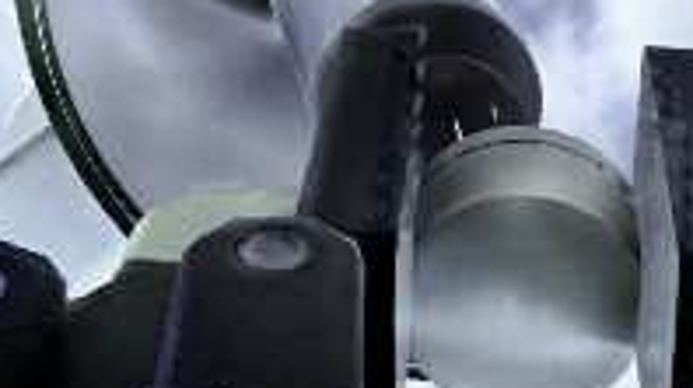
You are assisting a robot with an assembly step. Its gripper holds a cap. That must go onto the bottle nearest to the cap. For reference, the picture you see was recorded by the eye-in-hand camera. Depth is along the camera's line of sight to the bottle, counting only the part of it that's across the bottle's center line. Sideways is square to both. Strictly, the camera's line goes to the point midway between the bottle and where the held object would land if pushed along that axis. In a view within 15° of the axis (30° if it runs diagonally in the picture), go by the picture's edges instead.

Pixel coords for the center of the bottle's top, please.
(451, 146)
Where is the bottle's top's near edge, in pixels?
(415, 81)
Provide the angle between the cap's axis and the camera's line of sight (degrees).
27°
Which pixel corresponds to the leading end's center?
(520, 235)
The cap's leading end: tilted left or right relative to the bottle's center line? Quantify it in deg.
right, 13°
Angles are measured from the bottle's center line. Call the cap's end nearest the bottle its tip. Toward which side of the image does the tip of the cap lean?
Right
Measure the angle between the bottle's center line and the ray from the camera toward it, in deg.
26°
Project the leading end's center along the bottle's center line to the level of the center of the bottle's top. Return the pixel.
(468, 141)
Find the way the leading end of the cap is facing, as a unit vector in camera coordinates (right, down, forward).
[0.10, -0.35, 0.93]
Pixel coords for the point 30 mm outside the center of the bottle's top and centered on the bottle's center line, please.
(525, 286)
